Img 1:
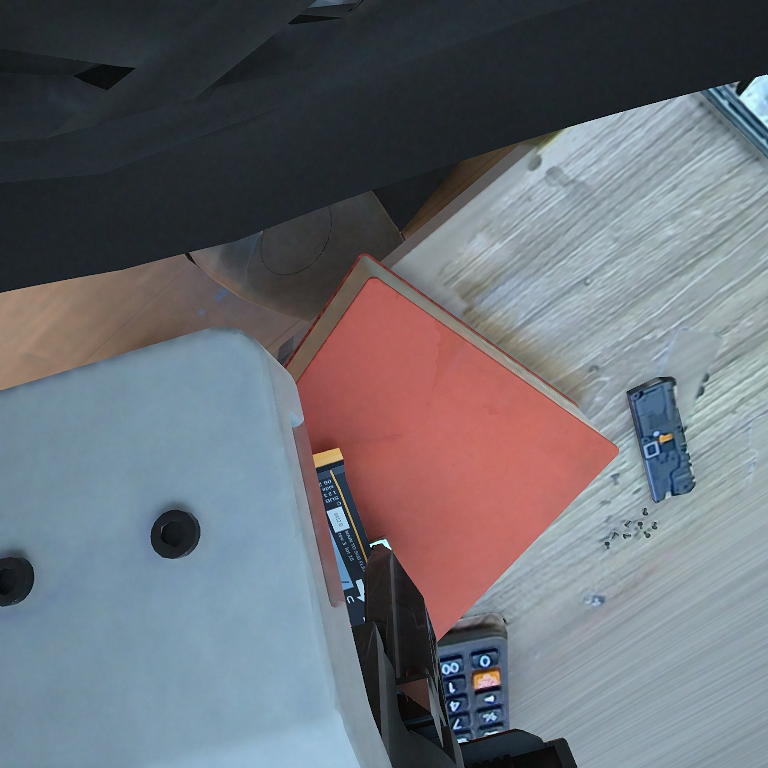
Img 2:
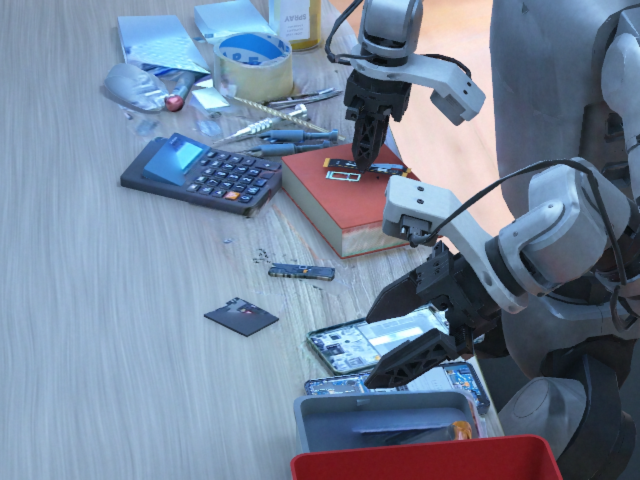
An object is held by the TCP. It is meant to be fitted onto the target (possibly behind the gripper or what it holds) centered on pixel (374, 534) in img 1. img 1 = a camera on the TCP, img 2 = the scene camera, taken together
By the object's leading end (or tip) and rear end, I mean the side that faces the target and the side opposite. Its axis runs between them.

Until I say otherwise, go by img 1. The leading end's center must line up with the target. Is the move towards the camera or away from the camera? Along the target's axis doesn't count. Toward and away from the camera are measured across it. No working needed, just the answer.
Away

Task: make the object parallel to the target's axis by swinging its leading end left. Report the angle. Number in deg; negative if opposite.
+1

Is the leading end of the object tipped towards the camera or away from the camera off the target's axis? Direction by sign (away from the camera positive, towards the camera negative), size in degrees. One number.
0
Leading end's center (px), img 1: (348, 553)
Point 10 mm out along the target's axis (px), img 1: (376, 552)
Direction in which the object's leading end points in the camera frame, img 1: [-0.10, -0.41, 0.90]
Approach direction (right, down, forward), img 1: [-0.11, -0.42, 0.90]
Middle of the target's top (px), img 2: (361, 180)
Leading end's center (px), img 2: (366, 168)
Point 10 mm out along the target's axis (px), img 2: (361, 172)
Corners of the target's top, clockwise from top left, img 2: (280, 156), (379, 136), (446, 205), (341, 228)
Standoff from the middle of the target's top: 9.4 mm
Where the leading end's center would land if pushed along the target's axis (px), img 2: (366, 176)
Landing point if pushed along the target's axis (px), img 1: (347, 535)

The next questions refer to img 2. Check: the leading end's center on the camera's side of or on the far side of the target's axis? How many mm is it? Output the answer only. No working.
Far side, 8.8 mm

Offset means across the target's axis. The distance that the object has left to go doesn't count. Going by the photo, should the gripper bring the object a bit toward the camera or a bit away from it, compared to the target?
A bit toward the camera, 8.8 mm.
